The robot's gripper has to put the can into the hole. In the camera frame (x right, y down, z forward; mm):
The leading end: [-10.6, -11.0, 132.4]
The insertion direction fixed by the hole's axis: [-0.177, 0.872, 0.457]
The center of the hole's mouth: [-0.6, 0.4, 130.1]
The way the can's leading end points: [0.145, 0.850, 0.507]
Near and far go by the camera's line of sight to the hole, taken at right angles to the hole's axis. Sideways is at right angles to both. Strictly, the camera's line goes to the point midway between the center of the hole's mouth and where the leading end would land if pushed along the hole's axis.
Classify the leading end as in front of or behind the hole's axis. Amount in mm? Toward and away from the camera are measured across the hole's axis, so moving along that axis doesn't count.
6.8 mm behind
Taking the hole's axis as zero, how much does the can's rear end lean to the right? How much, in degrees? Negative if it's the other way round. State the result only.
-18
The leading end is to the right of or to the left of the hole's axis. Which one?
Left
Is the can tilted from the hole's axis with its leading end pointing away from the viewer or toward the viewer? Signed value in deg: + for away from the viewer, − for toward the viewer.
4
